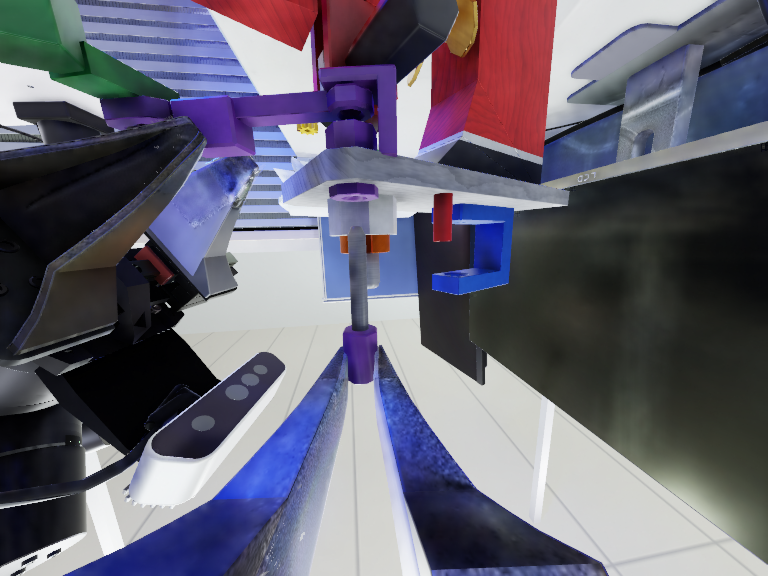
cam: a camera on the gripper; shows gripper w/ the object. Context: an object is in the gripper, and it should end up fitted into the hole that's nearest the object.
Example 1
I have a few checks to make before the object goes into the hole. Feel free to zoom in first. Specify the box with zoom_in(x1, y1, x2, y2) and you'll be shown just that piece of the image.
zoom_in(300, 170, 440, 310)
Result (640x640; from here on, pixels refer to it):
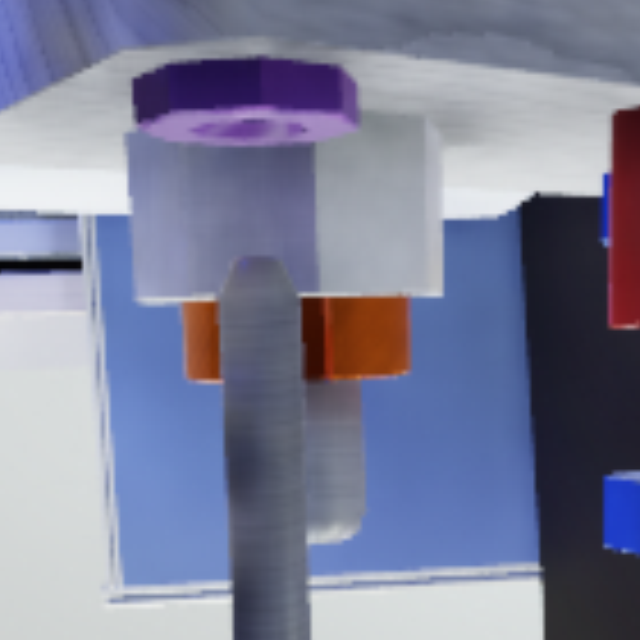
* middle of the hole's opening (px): (249, 130)
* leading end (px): (257, 256)
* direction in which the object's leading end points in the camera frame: [-0.02, -0.98, -0.19]
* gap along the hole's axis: 11 mm
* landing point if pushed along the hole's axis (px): (251, 119)
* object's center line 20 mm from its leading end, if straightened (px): (268, 492)

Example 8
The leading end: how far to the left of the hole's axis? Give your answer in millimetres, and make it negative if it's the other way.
0

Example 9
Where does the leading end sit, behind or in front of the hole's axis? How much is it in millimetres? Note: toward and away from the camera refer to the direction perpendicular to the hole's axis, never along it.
Hard to tell from this view: probably between 13 mm in front and 2 mm in front. A closer look or another angle would help.

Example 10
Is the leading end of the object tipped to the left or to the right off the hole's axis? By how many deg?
0.5 deg right
